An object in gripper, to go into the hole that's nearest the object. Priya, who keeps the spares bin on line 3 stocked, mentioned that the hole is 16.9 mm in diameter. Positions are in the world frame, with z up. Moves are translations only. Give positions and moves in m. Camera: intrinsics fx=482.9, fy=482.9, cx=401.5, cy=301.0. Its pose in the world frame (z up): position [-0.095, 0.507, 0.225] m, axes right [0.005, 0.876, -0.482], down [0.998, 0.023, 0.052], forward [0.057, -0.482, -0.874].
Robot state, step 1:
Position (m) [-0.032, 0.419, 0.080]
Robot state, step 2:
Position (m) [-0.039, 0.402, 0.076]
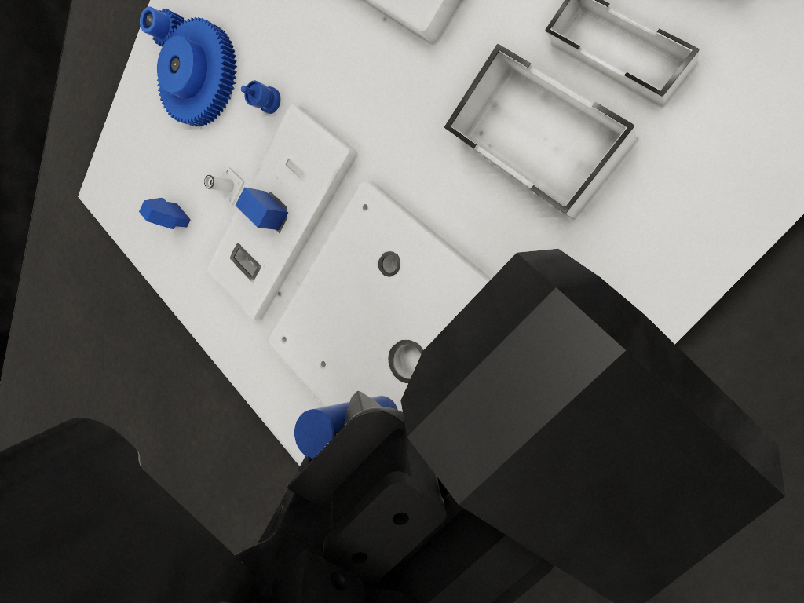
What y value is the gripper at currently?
0.402 m
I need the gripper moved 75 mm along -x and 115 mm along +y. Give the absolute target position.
[-0.114, 0.517, 0.076]
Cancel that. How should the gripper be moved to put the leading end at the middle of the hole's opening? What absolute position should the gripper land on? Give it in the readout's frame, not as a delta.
[-0.055, 0.395, 0.040]
